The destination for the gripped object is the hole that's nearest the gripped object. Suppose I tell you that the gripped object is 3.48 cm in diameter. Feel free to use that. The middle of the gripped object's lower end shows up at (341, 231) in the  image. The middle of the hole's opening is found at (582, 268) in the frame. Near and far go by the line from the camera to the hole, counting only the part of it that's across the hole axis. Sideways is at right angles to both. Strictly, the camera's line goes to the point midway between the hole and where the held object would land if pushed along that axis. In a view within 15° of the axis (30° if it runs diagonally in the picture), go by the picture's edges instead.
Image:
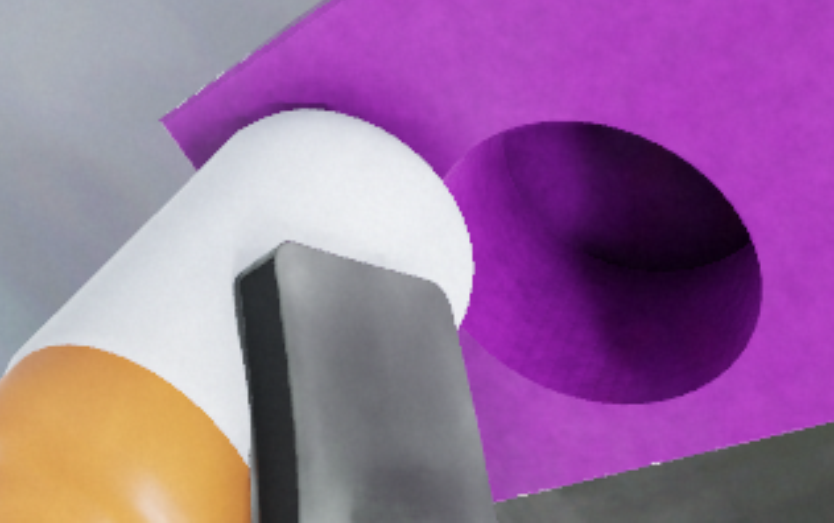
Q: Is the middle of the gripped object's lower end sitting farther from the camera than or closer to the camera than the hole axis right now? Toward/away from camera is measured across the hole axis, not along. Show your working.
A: Leading end at (341, 231), hole at (582, 268)
Gap along the axis ≈ 1.7 mm
Pushed straight in, it lands at (347, 224)
Its miss has a component of 93.9 px farther from the camera
Scale that way ≈ 6.88 px/mm
Offset = 93.9 / 6.88 = 13.6 mm
Answer: farther
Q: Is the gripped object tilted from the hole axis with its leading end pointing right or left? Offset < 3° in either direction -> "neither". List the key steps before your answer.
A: Leading end at (341, 231)
50 mm back along its center line: (102, 515)
If it were straight, that would be at (98, 515)
The difference has a component of 3.6 px right
At about 11.72 px/mm, that's 3.6 / 11.72 = 0.3 mm
Its back end leans asin(0.3 / 50) = 0° that way
Answer: neither
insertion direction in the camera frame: [0.50, -0.39, 0.77]
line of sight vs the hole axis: 35°
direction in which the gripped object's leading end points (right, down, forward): [0.49, -0.39, 0.78]
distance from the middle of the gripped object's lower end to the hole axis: 28.2 mm
